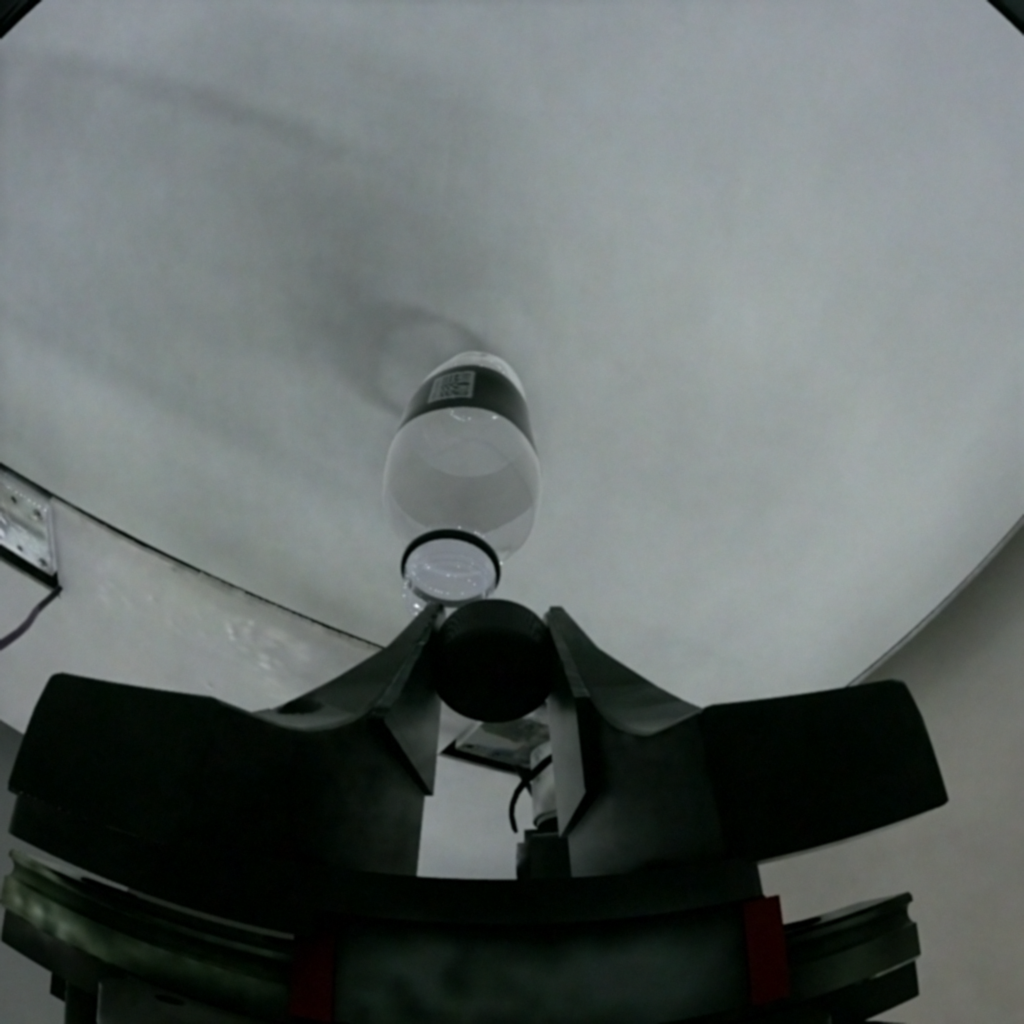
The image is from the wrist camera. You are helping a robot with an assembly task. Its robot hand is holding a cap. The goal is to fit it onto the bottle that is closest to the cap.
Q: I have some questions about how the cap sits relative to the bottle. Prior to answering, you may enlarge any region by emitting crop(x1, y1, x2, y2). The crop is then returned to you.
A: crop(320, 420, 660, 760)
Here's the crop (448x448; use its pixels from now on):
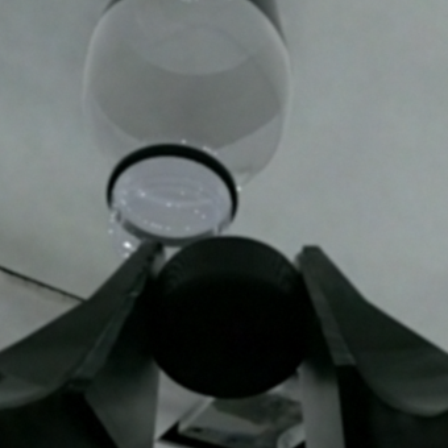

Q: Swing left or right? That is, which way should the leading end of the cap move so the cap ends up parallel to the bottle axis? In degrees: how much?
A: 1.1° left

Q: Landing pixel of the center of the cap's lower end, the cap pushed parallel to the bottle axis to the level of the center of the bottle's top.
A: [230, 240]

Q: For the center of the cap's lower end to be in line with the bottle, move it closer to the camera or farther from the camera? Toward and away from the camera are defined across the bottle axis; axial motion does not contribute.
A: farther

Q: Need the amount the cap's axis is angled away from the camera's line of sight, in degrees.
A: 35.5

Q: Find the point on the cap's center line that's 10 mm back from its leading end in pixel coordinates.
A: [228, 330]

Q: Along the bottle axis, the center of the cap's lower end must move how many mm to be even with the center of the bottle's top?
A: 17 mm

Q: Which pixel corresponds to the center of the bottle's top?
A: [166, 244]

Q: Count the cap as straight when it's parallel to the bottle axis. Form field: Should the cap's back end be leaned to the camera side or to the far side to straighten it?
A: The back end should be leaned 15.0° to the far side.

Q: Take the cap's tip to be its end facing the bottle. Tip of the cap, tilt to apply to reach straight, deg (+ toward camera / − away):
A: 15.0°

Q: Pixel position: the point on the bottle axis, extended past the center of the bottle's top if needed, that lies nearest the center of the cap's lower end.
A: [160, 304]

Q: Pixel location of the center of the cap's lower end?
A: [229, 299]

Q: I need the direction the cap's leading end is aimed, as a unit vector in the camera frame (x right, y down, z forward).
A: [-0.01, -0.36, 0.93]

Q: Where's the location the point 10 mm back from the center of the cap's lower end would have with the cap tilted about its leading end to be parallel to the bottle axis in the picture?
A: [228, 340]

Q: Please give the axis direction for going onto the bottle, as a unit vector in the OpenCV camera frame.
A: [-0.01, -0.59, 0.81]
